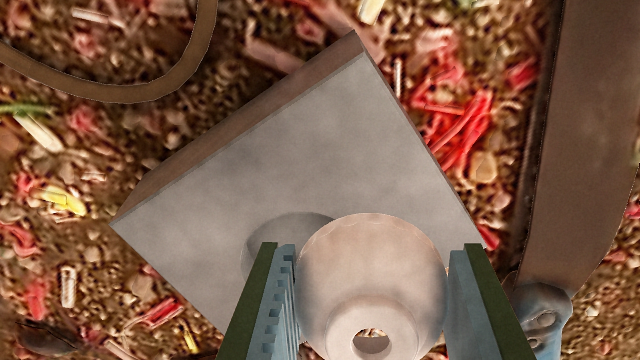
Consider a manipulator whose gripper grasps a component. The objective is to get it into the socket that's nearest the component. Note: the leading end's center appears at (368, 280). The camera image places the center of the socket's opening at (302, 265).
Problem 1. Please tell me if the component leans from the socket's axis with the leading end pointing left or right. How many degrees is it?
5 degrees right
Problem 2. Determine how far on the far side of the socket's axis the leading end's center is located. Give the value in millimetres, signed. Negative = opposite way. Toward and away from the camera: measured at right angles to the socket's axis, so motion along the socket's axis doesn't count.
-15
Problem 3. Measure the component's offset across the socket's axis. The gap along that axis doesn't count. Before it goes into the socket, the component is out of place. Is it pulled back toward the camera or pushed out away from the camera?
Pulled back
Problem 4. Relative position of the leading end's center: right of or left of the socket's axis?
right
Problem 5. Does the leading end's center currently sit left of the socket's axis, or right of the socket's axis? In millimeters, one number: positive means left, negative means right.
-17
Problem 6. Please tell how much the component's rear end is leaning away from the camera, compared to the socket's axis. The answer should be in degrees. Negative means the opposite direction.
-7
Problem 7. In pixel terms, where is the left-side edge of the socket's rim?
(240, 267)
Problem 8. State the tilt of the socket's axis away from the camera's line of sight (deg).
37
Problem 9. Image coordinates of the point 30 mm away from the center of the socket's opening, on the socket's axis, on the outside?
(299, 340)
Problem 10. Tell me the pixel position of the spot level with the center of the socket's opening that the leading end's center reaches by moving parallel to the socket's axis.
(359, 219)
